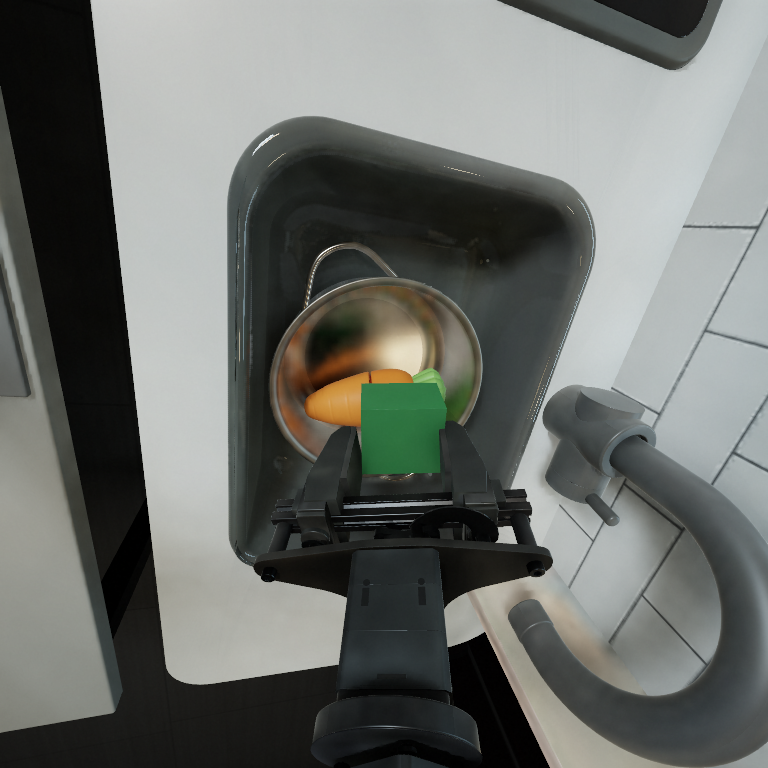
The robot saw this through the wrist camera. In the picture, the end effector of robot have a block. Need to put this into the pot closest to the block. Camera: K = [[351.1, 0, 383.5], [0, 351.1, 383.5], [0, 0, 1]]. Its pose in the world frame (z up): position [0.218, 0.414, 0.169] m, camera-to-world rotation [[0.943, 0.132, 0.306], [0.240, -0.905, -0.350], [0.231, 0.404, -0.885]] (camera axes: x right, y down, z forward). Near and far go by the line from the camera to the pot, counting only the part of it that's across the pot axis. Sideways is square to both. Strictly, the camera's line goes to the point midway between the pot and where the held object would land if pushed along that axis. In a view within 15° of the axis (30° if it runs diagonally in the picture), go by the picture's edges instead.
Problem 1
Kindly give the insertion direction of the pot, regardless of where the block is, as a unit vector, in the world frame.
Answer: [0.00, 0.00, -1.00]
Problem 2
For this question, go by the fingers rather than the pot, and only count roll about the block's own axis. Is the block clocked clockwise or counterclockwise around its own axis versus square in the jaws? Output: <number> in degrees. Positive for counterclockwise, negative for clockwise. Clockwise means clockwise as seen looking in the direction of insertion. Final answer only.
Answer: -7
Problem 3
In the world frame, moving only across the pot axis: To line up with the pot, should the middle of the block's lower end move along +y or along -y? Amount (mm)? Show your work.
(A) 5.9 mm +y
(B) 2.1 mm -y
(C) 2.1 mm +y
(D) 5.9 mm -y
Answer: Move right ≈ -0.8 mm, along [0.76, 0.65, 0.00]
Move to the far side ≈ -8.4 mm, along [0.65, -0.76, 0.00]
y: -0.8 × 0.65 + -8.4 × -0.76 = 5.9 mm
Answer: A
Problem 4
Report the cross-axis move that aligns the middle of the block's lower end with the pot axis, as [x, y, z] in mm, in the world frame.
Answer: [-6.0, 5.9, 0.0]
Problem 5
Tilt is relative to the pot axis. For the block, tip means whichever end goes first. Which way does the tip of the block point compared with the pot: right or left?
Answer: Right
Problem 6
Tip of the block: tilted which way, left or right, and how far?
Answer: 11° to the right
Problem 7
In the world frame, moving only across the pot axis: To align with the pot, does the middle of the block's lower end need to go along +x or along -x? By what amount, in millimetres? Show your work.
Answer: Move right ≈ -0.8 mm, along [0.76, 0.65, 0.00]
Move to the far side ≈ -8.4 mm, along [0.65, -0.76, 0.00]
x: -0.8 × 0.76 + -8.4 × 0.65 = -6.1 mm
Answer: 6.1 mm -x
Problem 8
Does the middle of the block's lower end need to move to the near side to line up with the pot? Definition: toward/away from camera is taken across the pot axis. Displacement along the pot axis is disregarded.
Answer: yes
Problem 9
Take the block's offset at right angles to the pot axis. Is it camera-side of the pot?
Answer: No.
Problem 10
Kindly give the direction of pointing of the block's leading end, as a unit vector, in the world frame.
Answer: [0.17, 0.08, -0.98]
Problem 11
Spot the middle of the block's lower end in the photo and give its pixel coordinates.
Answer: (398, 413)
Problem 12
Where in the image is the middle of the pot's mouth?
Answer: (383, 389)
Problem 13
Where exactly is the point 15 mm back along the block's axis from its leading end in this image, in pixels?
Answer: (400, 429)
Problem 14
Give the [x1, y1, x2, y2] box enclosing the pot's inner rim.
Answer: [275, 283, 478, 473]
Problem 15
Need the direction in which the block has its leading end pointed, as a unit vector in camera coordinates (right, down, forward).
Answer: [-0.05, -0.45, 0.89]
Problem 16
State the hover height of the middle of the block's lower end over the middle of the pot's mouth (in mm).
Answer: 16.3
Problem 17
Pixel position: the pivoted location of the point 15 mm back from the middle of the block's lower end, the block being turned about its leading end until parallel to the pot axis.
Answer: (406, 428)
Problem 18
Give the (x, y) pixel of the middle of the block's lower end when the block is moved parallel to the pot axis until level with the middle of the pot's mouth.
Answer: (390, 400)
